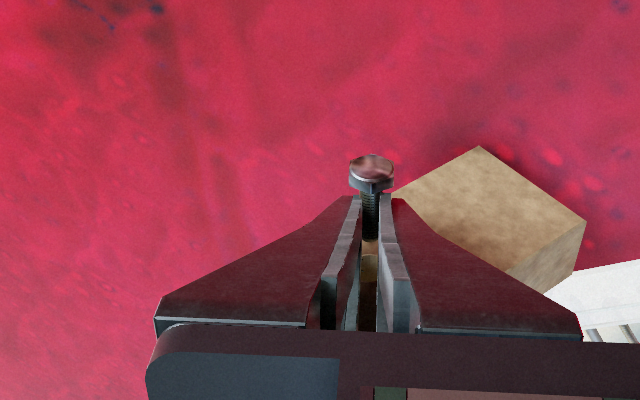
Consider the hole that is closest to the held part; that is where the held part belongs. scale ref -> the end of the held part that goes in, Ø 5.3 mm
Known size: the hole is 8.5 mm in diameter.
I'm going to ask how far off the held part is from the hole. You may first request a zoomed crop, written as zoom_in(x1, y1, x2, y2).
zoom_in(300, 120, 490, 310)
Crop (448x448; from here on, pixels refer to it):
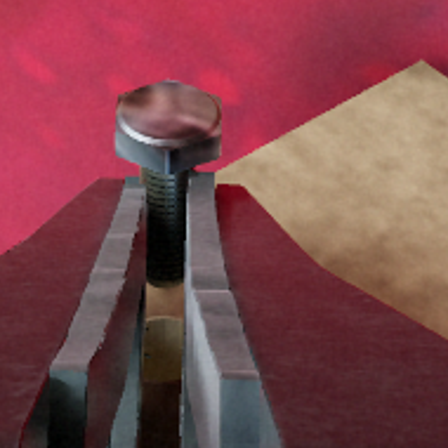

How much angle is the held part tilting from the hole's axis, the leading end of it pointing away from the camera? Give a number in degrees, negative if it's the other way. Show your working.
Leading end at [165, 274]
20 mm back along its center line: [168, 113]
If it were straight, that would be at [165, 123]
The difference has a component of 11.0 px further from the camera
At about 7.18 px/mm, that's 11.0 / 7.18 = 1.5 mm
Its tail end leans asin(1.5 / 20) = 4° that way, so its leading end points nearer to the camera
=> -4

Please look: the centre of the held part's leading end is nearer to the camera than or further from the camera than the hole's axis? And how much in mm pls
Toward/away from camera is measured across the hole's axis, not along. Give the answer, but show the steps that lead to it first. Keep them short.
Leading end at [165, 274], hole at [164, 349]
Gap along the axis ≈ 8.4 mm
Pushed straight in, it lands at [164, 330]
Its miss has a component of 18.6 px further from the camera
Scale that way ≈ 7.35 px/mm
Offset = 18.6 / 7.35 = 2.5 mm
=> further, 2.5 mm
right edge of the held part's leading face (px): [191, 274]
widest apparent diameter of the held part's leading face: 52 px
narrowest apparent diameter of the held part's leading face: 35 px
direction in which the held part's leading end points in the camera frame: [0.02, 0.78, 0.63]
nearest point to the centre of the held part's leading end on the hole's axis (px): [164, 293]
